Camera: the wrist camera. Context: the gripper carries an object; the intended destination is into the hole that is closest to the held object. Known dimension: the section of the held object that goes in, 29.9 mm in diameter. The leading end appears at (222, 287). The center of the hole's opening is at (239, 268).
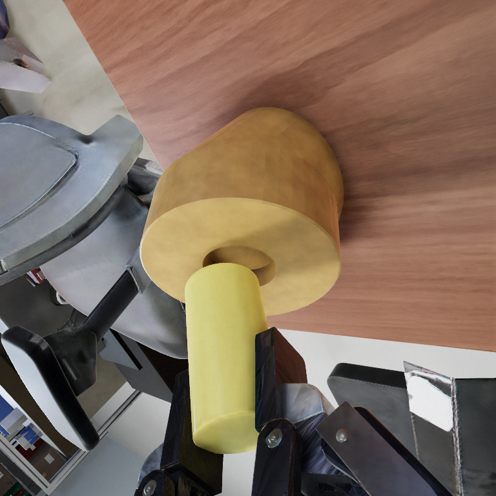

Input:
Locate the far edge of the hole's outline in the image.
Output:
(237, 288)
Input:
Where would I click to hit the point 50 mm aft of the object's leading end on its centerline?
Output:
(237, 404)
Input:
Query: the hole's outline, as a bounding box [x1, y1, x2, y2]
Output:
[202, 245, 276, 288]
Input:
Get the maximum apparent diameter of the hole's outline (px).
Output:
75 px
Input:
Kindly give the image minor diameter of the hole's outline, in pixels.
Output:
43 px
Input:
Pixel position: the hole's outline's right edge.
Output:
(276, 272)
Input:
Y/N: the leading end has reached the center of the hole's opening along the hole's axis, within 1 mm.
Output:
No
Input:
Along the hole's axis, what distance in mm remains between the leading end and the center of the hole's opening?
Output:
10 mm
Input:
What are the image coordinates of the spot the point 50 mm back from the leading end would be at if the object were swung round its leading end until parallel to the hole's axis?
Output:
(207, 413)
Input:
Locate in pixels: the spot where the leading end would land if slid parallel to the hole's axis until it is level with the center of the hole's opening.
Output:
(224, 267)
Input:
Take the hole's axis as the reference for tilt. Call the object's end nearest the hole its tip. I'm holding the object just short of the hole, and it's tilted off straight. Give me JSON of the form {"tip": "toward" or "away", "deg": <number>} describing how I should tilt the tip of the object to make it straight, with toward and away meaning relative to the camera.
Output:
{"tip": "toward", "deg": 9}
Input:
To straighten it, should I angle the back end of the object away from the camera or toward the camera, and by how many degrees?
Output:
Away from the camera, 9 degrees
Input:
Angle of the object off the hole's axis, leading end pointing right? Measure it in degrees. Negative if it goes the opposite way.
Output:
-11
